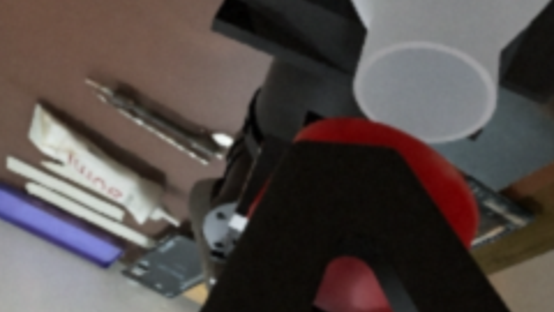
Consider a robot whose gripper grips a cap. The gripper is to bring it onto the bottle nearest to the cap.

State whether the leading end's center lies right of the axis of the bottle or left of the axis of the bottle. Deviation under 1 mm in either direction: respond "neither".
left
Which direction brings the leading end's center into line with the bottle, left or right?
right
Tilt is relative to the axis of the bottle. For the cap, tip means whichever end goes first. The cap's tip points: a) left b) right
b
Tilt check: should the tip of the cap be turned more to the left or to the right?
left
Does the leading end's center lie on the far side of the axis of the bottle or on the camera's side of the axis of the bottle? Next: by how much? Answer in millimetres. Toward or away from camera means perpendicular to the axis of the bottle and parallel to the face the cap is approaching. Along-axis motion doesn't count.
1.2 mm to the far side
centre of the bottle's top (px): (423, 96)
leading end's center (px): (381, 190)
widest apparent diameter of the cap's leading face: 203 px
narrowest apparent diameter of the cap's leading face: 116 px
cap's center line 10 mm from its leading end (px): (355, 241)
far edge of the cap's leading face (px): (371, 242)
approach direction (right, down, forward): [0.22, -0.74, 0.63]
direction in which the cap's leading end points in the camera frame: [0.42, -0.67, 0.61]
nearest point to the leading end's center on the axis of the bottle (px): (405, 191)
